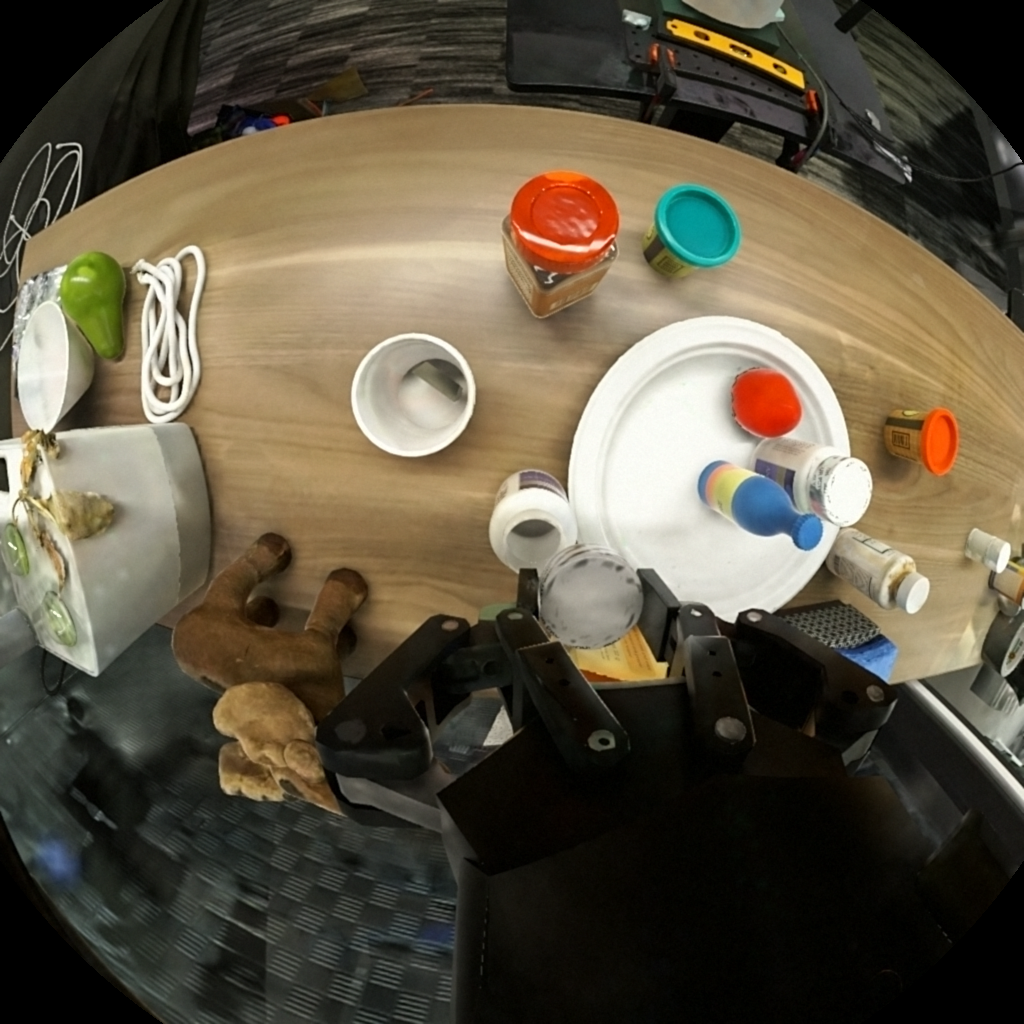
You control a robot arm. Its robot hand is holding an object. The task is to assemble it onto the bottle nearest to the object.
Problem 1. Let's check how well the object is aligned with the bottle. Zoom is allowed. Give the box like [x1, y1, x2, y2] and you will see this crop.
[440, 490, 670, 720]
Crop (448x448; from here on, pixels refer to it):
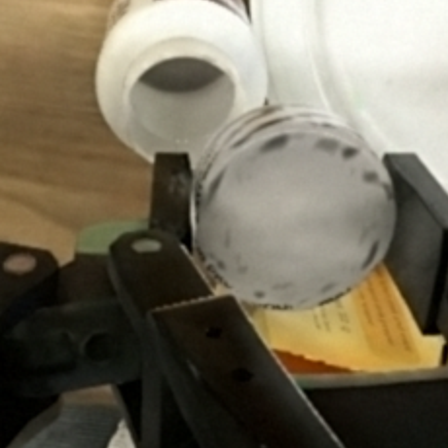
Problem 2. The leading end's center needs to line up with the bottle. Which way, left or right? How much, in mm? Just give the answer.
18.5 mm left
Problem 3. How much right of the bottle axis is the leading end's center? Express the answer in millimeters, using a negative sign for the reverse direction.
+18.5
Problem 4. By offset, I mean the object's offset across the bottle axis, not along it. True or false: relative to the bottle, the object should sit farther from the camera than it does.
False
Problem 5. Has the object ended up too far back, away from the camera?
Yes
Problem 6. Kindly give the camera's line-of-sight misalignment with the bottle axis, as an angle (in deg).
21
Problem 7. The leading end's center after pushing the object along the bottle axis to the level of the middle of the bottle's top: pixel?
(264, 126)
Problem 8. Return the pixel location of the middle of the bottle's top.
(184, 112)
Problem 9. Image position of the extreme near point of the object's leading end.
(268, 101)
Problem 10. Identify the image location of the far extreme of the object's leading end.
(298, 271)
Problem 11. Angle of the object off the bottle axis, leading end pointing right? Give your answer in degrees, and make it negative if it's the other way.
-1
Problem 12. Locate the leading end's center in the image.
(284, 190)
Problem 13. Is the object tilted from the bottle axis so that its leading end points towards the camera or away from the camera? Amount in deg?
5° away
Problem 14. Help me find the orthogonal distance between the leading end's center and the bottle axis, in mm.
20.1
